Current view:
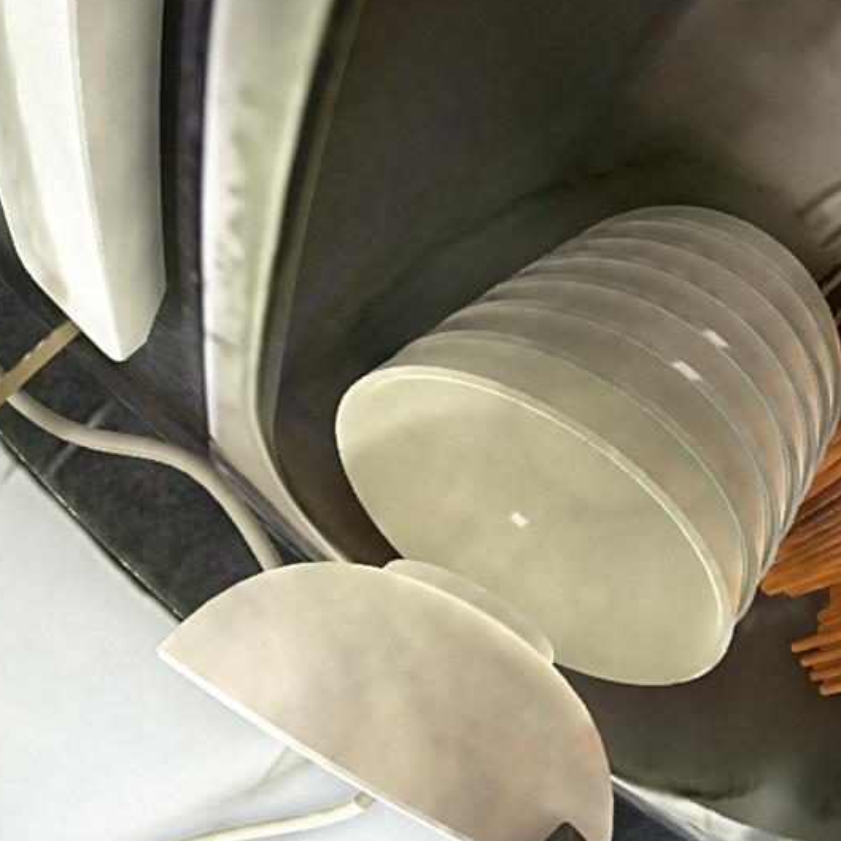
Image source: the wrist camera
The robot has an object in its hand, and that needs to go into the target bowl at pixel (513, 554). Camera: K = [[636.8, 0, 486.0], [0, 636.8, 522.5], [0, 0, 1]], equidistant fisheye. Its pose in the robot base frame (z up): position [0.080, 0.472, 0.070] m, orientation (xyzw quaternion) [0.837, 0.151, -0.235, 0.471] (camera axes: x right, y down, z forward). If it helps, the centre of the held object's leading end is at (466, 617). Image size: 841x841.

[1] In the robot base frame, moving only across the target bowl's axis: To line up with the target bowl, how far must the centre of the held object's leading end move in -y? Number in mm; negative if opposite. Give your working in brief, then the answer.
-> Move right ≈ 0.4 mm, along [0.98, -0.21, 0.00]
Move away from the camera ≈ -9.7 mm, along [-0.21, -0.98, 0.00]
y: 0.4 × -0.21 + -9.7 × -0.98 = 9.4 mm
Answer: -9.4
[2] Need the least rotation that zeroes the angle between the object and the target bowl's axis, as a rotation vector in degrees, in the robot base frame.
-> [-1, -5, 0]
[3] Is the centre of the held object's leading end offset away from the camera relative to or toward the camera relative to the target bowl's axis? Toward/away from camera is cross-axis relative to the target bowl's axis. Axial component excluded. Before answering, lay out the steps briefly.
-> Leading end at (466, 617), target bowl at (513, 554)
Gap along the axis ≈ 17.8 mm
Pushed straight in, it lands at (503, 566)
Its miss has a component of 15.7 px away from the camera
Scale that way ≈ 1.61 px/mm
Offset = 15.7 / 1.61 = 9.8 mm
Answer: Away
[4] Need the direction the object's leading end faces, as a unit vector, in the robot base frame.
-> [-0.09, 0.02, -1.00]
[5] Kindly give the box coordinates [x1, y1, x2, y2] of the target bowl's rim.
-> [341, 380, 719, 678]
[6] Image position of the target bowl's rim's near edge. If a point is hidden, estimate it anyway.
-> (589, 444)
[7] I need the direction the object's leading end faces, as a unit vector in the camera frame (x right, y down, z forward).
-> [0.46, -0.77, 0.45]
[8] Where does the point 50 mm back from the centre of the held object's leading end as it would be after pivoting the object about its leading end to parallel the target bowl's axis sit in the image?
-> (351, 778)
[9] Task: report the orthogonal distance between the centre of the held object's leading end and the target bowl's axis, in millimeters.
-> 9.7 mm
